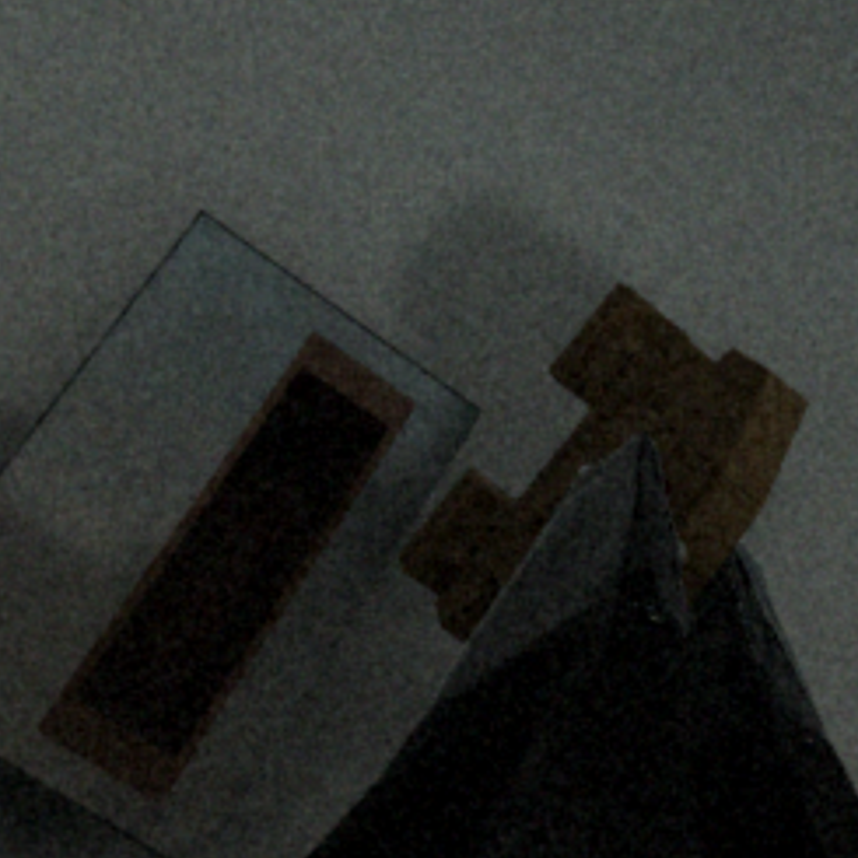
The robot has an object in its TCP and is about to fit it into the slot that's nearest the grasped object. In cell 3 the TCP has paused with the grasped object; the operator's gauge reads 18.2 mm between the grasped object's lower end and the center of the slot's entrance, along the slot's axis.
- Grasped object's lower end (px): (538, 440)
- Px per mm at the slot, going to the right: 7.6
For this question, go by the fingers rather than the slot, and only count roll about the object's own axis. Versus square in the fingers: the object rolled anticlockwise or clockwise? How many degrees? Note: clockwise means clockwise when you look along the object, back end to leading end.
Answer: 1° clockwise
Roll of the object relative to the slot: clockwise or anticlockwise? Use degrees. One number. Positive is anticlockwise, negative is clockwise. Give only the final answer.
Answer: -1
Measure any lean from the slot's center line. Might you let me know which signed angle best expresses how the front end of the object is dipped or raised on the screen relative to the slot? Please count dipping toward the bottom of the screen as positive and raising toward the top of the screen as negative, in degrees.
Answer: -22°
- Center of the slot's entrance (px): (241, 553)
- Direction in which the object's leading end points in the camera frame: [-0.22, -0.19, 0.96]
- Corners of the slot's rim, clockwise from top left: (302, 366), (389, 427), (175, 759), (72, 697)
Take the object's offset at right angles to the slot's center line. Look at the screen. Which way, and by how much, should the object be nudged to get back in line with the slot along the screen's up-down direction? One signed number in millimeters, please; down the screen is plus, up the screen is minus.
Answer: +14.6 mm
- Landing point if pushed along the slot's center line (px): (491, 445)
